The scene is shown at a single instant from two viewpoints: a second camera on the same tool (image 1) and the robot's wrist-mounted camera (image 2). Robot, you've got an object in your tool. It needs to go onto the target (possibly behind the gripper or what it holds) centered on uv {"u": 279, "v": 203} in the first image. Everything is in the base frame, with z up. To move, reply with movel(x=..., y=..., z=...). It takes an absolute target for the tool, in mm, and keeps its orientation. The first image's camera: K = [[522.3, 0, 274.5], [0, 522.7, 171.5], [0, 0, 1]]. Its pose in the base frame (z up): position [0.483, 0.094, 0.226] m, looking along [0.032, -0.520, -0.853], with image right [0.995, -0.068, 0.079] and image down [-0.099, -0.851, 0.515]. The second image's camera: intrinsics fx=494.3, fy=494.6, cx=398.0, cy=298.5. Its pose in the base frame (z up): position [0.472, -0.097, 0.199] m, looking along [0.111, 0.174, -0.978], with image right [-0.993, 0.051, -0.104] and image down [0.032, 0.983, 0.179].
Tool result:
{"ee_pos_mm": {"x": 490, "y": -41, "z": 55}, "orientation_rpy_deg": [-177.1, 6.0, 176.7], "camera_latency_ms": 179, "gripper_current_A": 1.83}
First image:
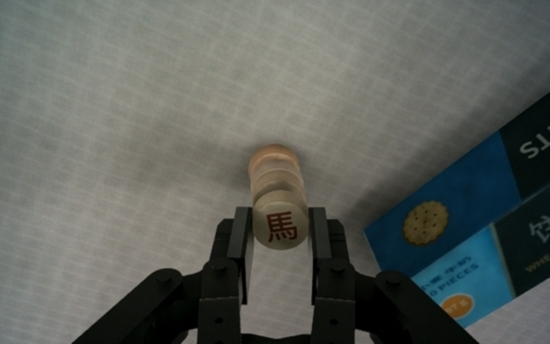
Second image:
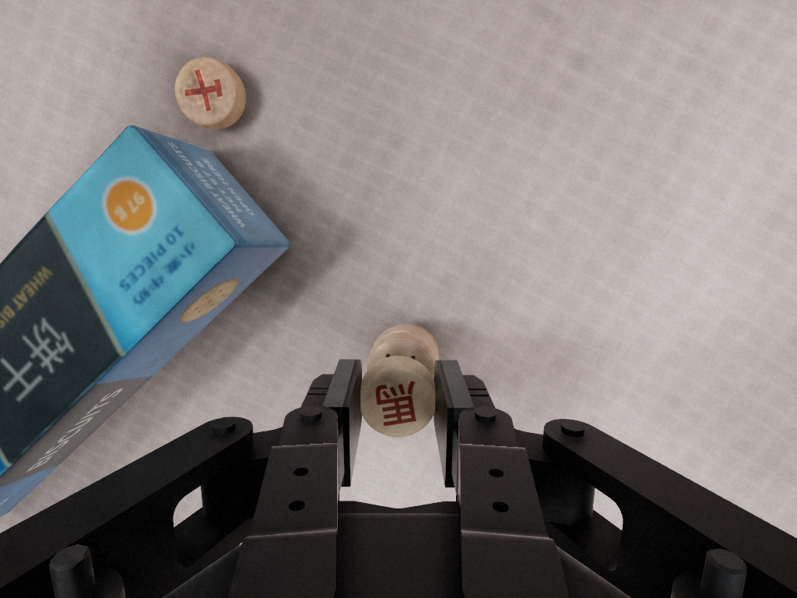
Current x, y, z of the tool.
{"x": 490, "y": -41, "z": 55}
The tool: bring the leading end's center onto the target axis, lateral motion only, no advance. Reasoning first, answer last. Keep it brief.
Now at {"x": 490, "y": -41, "z": 55}
Move by {"x": 0, "y": -2, "z": 0}
x: 490 + 0 = 490
y: -41 - 2 = -43
z: 55 + 0 = 55
So: movel(x=490, y=-43, z=55)
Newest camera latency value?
179 ms
